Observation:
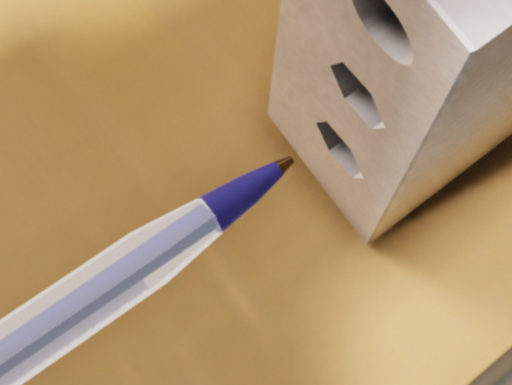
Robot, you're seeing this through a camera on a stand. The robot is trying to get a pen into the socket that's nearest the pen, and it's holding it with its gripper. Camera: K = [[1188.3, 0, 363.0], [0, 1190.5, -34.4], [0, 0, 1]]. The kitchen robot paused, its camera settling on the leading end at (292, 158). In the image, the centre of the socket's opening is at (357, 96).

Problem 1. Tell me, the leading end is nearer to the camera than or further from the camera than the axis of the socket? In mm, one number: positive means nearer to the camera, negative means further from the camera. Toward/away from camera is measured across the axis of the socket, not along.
-4.5
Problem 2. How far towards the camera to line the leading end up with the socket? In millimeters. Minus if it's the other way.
4.5
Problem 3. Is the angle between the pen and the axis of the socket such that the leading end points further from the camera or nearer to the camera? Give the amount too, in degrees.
Further, 4 degrees
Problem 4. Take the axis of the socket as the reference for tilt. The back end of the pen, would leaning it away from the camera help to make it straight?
Yes
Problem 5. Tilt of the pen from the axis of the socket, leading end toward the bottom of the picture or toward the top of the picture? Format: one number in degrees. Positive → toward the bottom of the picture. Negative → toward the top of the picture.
1
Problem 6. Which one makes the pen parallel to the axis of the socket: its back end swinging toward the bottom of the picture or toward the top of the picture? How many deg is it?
Down, 1 degree
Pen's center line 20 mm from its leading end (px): (162, 247)
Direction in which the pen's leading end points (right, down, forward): [0.78, -0.48, 0.40]
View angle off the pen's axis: 74 degrees
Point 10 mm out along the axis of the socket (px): (295, 140)
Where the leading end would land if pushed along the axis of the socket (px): (357, 112)
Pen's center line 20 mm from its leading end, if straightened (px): (163, 251)
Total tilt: 5 degrees
